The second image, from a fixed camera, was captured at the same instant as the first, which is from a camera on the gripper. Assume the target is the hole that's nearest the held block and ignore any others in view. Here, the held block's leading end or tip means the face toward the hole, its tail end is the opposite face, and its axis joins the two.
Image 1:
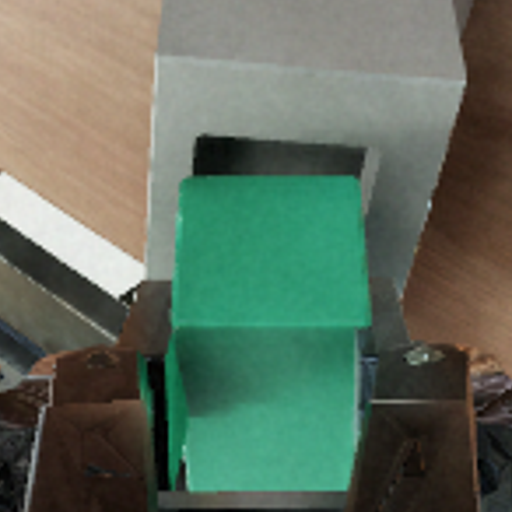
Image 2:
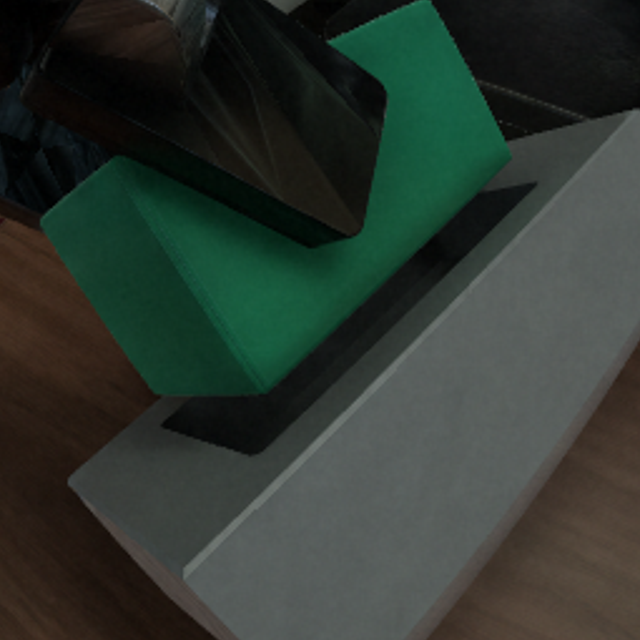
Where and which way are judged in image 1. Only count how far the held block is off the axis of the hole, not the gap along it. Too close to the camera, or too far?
Too far.
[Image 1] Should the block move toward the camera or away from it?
toward
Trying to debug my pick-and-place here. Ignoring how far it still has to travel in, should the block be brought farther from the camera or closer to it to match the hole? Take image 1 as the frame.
Closer
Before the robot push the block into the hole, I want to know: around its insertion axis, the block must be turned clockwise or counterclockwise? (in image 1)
Clockwise
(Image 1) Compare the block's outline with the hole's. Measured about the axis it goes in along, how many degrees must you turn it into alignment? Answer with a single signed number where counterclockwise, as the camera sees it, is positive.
-6.1 degrees
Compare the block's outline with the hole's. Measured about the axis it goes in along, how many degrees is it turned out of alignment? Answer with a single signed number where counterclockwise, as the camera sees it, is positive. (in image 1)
+6.1 degrees
